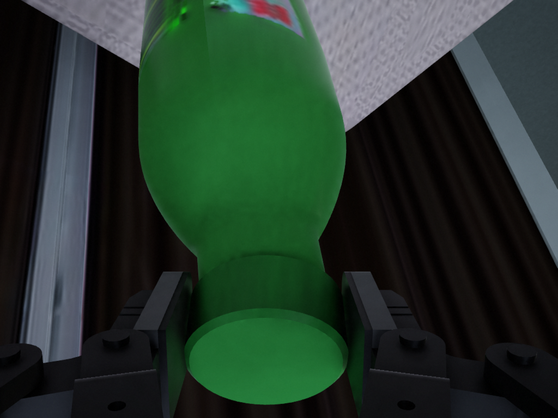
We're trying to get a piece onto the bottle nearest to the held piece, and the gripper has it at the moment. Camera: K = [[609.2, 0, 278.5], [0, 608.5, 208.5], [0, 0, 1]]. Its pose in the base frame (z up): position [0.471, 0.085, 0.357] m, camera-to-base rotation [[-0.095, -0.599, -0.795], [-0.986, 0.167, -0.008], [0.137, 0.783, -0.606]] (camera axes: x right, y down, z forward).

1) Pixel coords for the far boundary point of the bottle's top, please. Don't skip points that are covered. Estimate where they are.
(268, 319)
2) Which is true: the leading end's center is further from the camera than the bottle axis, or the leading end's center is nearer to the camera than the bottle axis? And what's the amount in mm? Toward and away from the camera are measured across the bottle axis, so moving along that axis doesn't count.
0.3 mm further
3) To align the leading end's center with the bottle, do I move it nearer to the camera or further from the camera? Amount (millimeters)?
0.3 mm nearer
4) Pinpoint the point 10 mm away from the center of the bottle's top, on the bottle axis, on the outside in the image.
(268, 323)
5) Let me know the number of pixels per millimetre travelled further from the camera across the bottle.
1.9
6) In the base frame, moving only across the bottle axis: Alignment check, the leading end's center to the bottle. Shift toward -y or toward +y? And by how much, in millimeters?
0.1 mm +y
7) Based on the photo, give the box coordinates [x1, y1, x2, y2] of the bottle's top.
[201, 255, 324, 320]
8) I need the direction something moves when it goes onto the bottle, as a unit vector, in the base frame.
[0.00, 0.00, -1.00]
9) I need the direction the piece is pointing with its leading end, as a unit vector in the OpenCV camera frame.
[0.00, -0.68, 0.74]
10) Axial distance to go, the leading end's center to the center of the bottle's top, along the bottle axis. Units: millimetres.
5.1 mm
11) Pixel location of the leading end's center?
(266, 307)
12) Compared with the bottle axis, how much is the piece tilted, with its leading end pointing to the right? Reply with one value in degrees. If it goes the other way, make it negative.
7.0
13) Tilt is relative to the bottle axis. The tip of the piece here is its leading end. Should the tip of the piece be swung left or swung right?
It should be swung left.
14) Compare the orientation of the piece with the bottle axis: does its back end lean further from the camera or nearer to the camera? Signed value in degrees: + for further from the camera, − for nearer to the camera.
-10.1
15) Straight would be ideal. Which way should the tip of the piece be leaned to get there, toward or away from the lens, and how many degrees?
Toward the lens, 10.1°
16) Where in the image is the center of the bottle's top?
(263, 290)
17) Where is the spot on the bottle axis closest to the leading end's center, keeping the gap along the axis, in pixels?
(266, 306)
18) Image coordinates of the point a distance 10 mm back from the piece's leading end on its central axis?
(266, 339)
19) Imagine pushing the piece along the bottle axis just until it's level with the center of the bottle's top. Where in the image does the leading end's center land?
(264, 290)
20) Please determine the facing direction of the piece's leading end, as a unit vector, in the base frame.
[-0.18, -0.11, -0.98]
